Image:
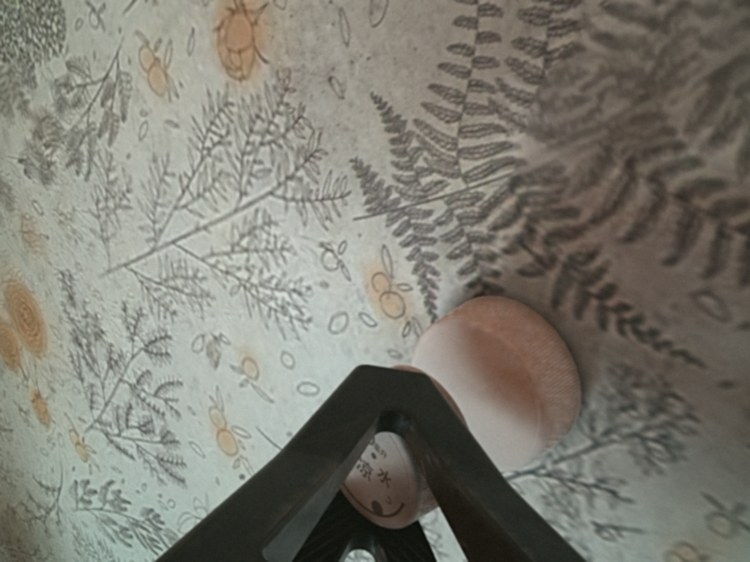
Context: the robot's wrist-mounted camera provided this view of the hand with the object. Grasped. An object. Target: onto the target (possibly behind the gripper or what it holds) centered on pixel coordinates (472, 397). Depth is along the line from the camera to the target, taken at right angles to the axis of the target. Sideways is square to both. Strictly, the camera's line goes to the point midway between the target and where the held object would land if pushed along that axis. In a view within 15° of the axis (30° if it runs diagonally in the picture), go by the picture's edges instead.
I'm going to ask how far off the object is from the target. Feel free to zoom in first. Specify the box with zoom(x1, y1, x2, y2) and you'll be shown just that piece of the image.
zoom(280, 180, 650, 550)
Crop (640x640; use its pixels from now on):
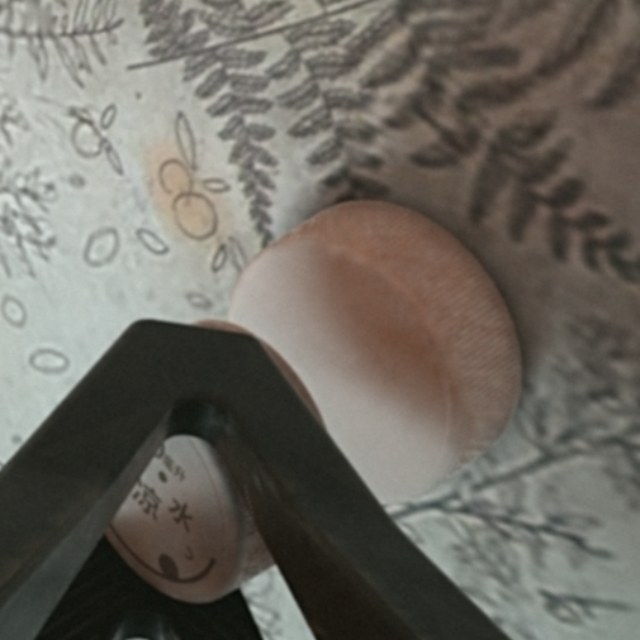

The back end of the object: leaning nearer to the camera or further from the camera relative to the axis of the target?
Further

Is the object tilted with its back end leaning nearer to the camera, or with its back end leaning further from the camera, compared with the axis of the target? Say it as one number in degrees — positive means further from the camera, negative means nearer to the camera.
+2.4

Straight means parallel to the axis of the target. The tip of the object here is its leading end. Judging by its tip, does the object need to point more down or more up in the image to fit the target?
up

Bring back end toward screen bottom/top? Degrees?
Toward screen bottom, 3.3°

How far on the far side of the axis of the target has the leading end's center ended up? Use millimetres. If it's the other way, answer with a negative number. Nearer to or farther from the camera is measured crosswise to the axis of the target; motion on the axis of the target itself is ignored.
-6.7

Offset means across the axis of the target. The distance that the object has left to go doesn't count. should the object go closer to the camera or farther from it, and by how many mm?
farther from the camera, 6.7 mm

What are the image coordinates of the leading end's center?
[244, 434]

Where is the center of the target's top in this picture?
[333, 376]

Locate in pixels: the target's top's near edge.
[422, 316]

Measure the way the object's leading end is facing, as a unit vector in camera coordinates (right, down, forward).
[0.73, -0.29, 0.62]

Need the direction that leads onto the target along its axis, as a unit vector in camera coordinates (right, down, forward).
[0.68, -0.32, 0.66]

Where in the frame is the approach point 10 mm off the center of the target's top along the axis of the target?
[285, 408]

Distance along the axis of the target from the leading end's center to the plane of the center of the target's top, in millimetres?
23.5 mm

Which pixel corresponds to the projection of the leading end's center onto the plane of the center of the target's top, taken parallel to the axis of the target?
[362, 355]
